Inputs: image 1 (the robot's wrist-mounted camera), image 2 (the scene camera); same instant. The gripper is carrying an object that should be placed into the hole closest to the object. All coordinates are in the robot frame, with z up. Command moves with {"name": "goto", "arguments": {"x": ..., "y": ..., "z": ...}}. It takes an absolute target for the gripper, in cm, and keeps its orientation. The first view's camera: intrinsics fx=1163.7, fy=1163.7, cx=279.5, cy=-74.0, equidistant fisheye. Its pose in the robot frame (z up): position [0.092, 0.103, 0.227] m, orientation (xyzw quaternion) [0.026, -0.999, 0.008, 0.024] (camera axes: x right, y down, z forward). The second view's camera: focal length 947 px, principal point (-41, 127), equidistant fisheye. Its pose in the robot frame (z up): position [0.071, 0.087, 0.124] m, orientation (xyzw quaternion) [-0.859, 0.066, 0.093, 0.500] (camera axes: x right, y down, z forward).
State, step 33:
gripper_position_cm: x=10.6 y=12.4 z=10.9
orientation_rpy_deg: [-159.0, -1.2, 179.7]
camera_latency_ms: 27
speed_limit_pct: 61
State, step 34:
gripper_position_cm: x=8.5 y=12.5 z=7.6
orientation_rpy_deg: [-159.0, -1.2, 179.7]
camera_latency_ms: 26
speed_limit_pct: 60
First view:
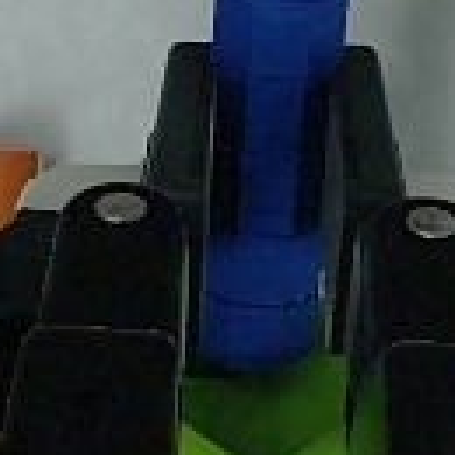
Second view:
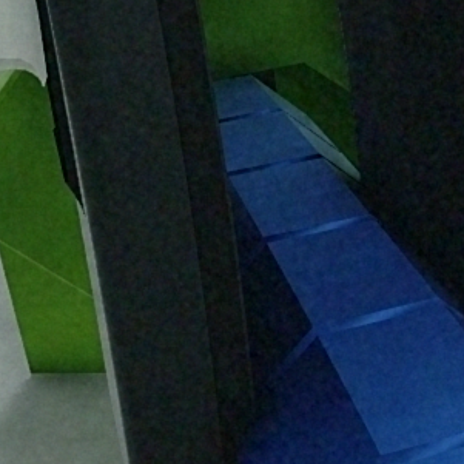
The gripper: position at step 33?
x=10.6 y=12.4 z=10.9
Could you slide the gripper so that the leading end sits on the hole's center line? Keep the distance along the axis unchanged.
{"name": "goto", "arguments": {"x": 9.1, "y": 12.4, "z": 7.4}}
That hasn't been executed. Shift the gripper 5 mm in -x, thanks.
{"name": "goto", "arguments": {"x": 8.0, "y": 12.5, "z": 7.6}}
